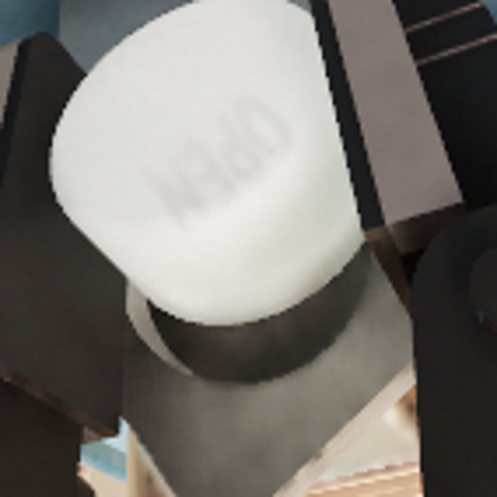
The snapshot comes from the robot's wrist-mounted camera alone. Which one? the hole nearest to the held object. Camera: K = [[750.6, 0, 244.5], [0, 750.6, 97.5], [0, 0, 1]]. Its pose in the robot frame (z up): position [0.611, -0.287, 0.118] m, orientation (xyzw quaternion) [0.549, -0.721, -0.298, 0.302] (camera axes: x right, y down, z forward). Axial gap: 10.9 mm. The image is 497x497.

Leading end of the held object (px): [248, 193]
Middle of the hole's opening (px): [239, 246]
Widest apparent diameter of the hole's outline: 263 px
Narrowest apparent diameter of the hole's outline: 247 px
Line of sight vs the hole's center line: 20 degrees
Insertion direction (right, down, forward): [0.22, 0.42, 0.88]
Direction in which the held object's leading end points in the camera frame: [0.40, 0.64, 0.66]
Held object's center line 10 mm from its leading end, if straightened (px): [226, 162]
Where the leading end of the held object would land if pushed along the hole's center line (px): [268, 221]
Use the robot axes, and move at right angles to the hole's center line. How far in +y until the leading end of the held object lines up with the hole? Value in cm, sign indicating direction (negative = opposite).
0.40
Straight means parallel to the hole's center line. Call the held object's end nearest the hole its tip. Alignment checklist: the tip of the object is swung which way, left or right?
right
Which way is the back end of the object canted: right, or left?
It's canted left.
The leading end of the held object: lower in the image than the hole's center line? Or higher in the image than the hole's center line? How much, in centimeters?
0.29 cm higher
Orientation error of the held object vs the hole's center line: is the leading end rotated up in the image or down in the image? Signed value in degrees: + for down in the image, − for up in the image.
17
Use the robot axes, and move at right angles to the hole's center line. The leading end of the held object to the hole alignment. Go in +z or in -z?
+z
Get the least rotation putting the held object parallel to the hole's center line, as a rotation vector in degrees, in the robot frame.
[3, -18, -8]
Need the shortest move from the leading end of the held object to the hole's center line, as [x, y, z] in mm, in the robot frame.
[-0.7, 4.0, 2.2]
